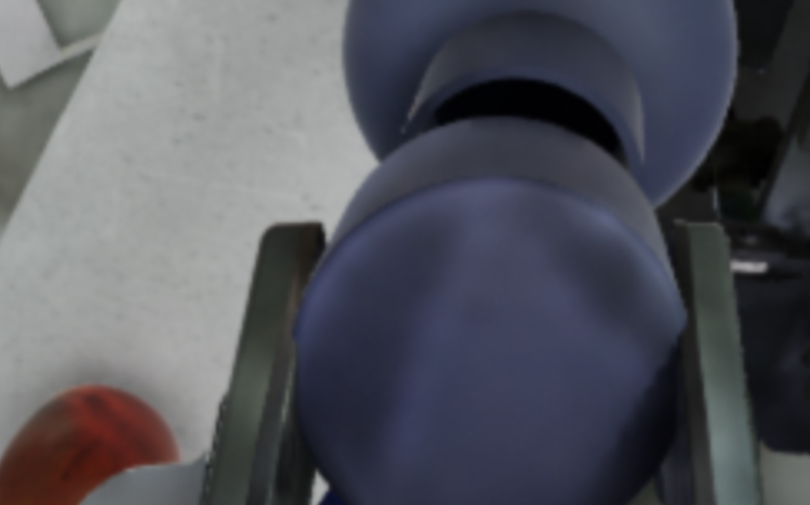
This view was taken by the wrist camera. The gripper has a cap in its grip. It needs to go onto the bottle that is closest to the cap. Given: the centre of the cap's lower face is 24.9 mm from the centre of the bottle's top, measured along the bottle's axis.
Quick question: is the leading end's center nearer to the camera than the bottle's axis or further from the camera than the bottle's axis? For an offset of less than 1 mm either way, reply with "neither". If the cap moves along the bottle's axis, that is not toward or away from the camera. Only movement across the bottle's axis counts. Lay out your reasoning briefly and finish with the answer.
Leading end at (500, 277), bottle at (519, 179)
Gap along the axis ≈ 24.9 mm
Pushed straight on, it lands at (517, 180)
Its miss has a component of 1.4 px further from the camera
Scale that way ≈ 6.04 px/mm
Offset = 1.4 / 6.04 = 0.2 mm
Answer: neither
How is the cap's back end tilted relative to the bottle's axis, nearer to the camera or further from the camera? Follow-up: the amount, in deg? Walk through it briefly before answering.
Leading end at (500, 277)
20 mm back along its center line: (494, 345)
If it were straight, that would be at (481, 380)
The difference has a component of 33.1 px nearer to the camera
At about 7.52 px/mm, that's 33.1 / 7.52 = 4.4 mm
Its back end leans asin(4.4 / 20) = 13° that way, so its leading end points further from the camera
Answer: 13 degrees nearer
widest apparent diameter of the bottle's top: 252 px
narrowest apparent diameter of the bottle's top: 219 px
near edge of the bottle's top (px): (539, 65)
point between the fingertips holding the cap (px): (498, 259)
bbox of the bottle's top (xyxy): [394, 65, 642, 284]
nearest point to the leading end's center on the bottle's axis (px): (502, 275)
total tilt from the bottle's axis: 13 degrees
